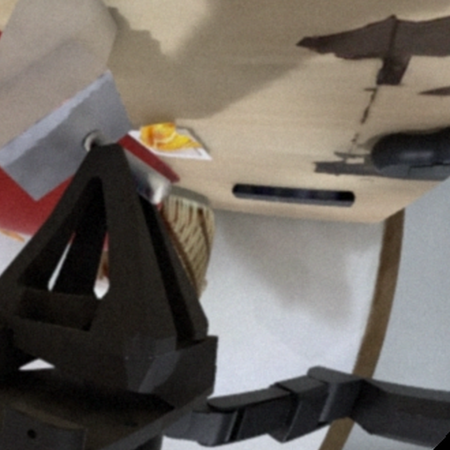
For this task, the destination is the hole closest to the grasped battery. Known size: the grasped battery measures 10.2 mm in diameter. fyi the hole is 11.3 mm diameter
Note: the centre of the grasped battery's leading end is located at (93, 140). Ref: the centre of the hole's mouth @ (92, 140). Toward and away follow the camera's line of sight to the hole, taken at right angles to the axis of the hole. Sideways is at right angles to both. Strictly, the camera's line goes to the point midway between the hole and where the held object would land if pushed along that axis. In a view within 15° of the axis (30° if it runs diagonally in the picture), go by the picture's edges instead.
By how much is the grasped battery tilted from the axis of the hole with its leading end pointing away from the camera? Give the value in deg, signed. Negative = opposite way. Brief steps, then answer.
Leading end at (93, 140)
30 mm back along its center line: (137, 174)
If it were straight, that would be at (132, 184)
The difference has a component of 4.3 px nearer to the camera
At about 1.24 px/mm, that's 4.3 / 1.24 = 3.5 mm
Its back end leans asin(3.5 / 30) = 7° that way, so its leading end points further from the camera
So: 7
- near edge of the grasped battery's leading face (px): (87, 134)
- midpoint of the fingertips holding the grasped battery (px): (113, 151)
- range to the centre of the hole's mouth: 15.2 cm
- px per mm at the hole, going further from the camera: 1.4
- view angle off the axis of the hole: 51 degrees
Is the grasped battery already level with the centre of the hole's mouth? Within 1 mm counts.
yes
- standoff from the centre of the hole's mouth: 0.4 mm
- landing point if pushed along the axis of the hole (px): (92, 139)
